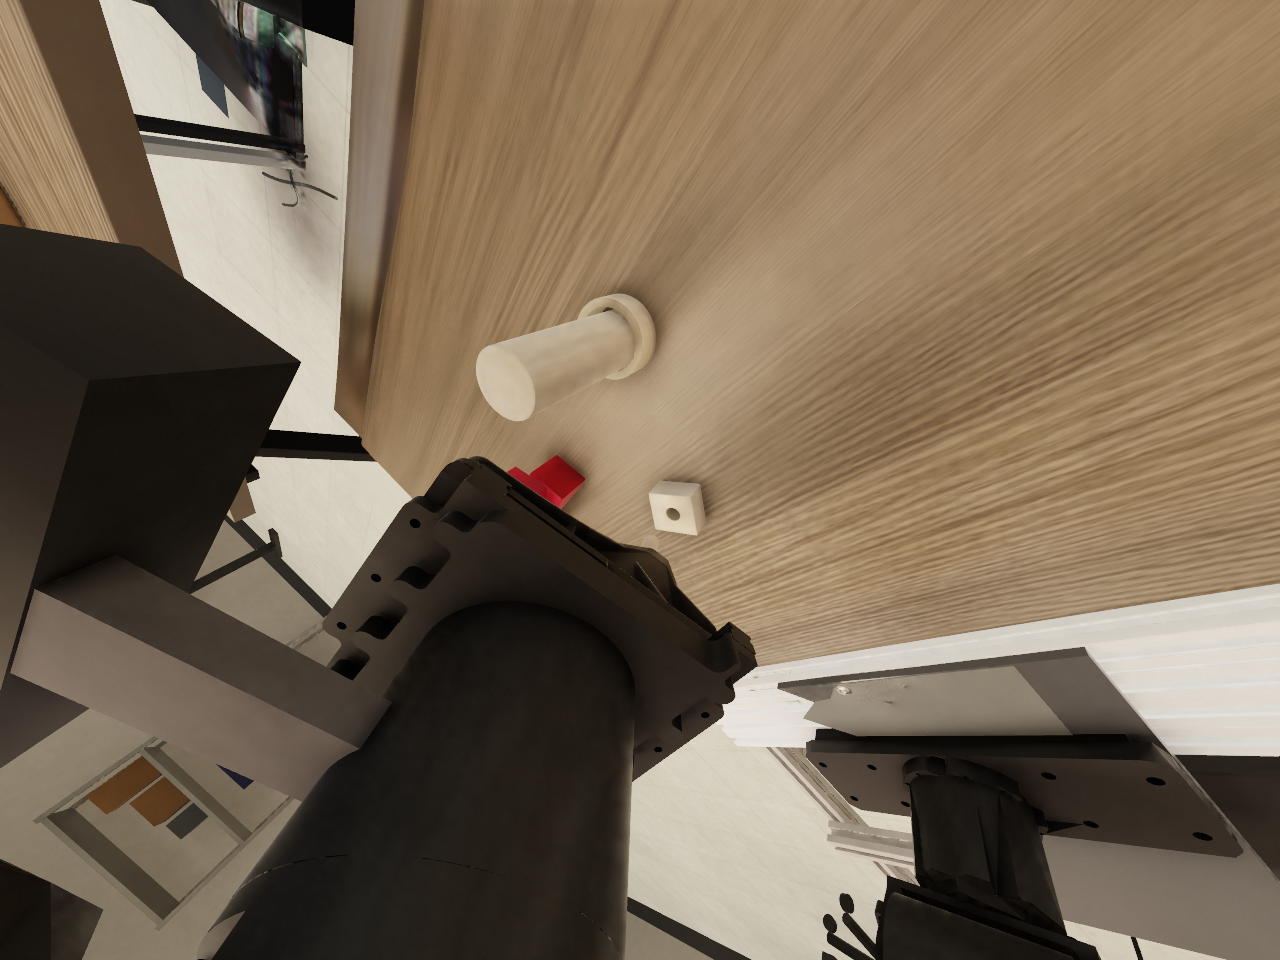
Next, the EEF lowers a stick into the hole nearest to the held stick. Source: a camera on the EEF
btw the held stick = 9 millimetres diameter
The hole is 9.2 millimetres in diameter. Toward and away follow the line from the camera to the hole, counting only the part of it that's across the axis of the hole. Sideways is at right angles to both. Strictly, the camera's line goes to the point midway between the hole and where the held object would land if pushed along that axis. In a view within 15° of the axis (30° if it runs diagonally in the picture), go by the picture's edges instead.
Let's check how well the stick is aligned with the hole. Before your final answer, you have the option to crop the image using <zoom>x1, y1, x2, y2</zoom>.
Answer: <zoom>610, 490, 710, 590</zoom>
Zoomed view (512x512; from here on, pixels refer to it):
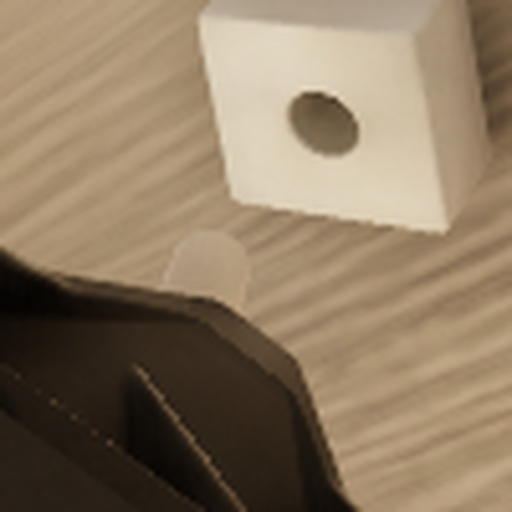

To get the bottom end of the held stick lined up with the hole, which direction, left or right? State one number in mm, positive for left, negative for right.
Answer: -0.8

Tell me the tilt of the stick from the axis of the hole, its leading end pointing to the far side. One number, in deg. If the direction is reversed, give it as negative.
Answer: +25

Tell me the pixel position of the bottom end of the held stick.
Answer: (211, 265)

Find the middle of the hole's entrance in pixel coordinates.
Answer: (321, 125)

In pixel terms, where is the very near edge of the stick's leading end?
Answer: (231, 234)

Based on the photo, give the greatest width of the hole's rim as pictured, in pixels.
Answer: 78

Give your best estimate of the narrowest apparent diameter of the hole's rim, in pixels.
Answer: 56

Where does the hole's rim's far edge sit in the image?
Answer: (305, 148)

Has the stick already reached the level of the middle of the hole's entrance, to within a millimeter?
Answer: No

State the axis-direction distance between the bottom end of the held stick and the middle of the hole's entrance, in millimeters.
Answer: 26.3

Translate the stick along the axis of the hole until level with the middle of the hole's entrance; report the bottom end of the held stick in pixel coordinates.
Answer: (306, 136)
